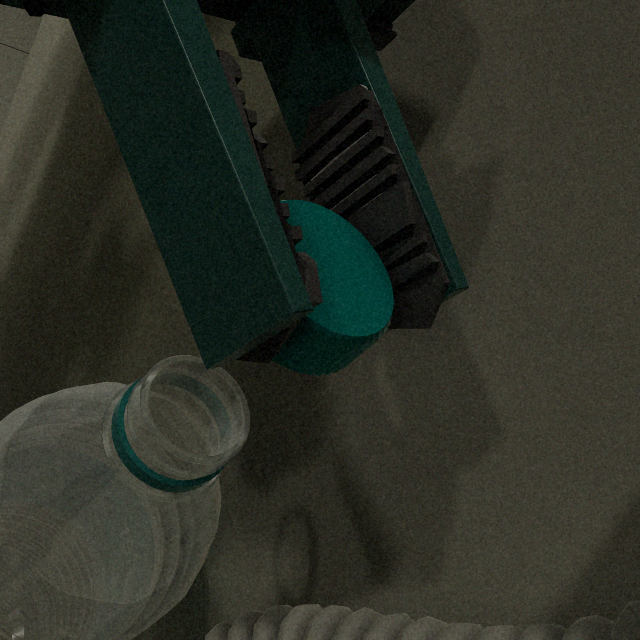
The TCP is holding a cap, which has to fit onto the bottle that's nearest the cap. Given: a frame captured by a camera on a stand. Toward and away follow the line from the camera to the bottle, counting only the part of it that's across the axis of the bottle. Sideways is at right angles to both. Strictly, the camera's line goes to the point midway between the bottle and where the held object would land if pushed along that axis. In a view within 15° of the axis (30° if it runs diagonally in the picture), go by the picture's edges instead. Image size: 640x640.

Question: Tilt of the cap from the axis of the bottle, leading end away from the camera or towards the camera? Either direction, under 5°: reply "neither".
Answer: neither

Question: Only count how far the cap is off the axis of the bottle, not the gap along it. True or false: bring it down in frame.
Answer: True

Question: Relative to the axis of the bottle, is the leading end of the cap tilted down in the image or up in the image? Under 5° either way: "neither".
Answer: neither

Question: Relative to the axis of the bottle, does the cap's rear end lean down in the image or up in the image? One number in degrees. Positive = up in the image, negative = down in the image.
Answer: 0
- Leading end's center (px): (293, 300)
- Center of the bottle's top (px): (199, 405)
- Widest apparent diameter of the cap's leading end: 169 px
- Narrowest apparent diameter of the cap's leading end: 110 px
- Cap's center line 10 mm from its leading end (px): (323, 271)
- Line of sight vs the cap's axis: 49°
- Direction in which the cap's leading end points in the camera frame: [-0.57, 0.51, 0.64]
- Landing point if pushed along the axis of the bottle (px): (194, 399)
